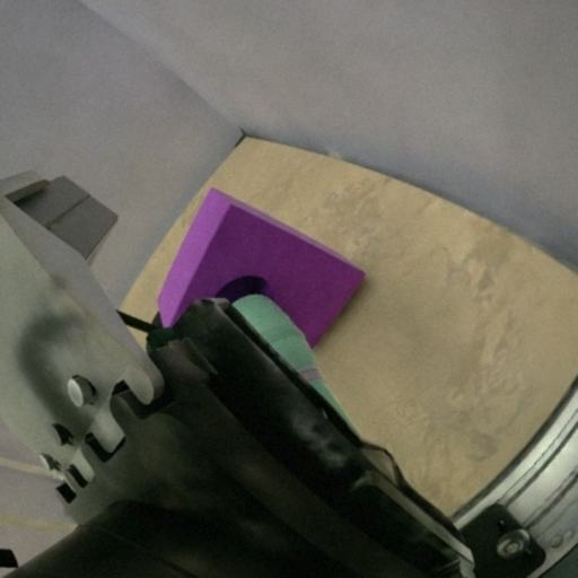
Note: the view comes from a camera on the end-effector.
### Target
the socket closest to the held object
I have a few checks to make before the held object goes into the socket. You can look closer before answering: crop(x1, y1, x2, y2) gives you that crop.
crop(190, 260, 320, 390)
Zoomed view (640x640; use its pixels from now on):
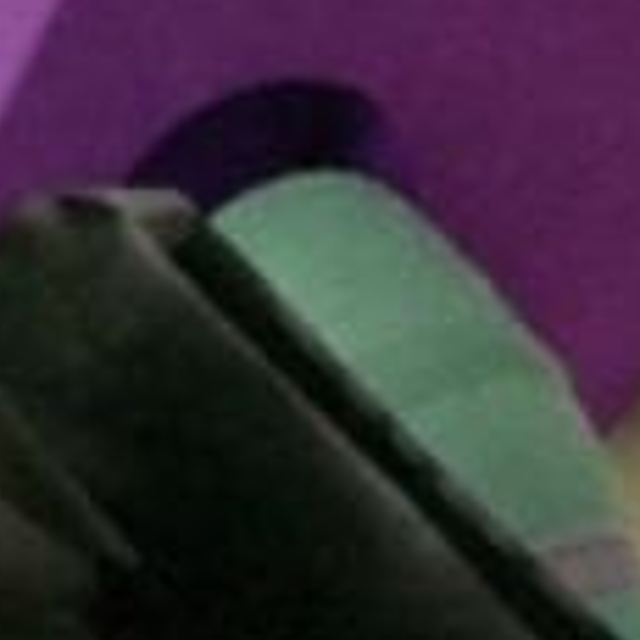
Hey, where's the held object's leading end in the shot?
(275, 258)
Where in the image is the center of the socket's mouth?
(264, 228)
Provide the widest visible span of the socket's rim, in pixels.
342
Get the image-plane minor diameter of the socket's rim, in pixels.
250
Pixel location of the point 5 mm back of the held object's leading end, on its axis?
(290, 284)
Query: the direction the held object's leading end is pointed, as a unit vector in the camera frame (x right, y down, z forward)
[-0.49, -0.65, 0.59]
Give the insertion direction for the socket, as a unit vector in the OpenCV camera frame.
[-0.49, -0.53, 0.69]
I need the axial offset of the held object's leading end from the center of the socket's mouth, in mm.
6.2
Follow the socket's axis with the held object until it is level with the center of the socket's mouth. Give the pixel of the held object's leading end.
(258, 231)
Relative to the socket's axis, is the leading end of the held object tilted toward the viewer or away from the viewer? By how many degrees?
8.5° toward
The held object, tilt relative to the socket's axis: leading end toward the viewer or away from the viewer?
Toward
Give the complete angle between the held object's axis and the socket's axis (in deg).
8.8
